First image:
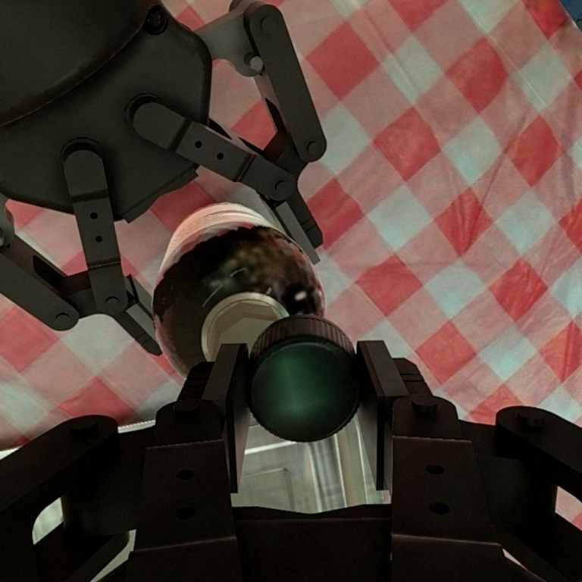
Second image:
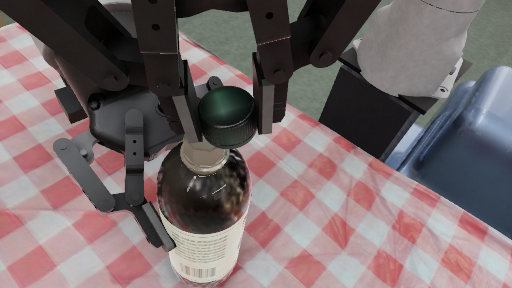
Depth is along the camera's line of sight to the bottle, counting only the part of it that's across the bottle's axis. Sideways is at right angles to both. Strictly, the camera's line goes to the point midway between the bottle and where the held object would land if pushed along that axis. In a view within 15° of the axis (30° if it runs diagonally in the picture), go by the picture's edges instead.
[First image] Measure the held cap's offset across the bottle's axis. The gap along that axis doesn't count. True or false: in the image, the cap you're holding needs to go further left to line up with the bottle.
True
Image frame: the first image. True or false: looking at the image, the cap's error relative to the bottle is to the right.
True
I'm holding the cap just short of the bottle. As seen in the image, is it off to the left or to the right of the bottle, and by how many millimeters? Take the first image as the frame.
To the right, 11.4 mm
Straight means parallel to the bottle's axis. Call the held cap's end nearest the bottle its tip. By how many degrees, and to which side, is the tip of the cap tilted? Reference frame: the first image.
10° to the right
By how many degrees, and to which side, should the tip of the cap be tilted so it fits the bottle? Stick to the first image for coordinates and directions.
10° to the left
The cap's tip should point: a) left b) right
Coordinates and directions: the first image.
a
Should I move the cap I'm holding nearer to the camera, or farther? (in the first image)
I should move it nearer.
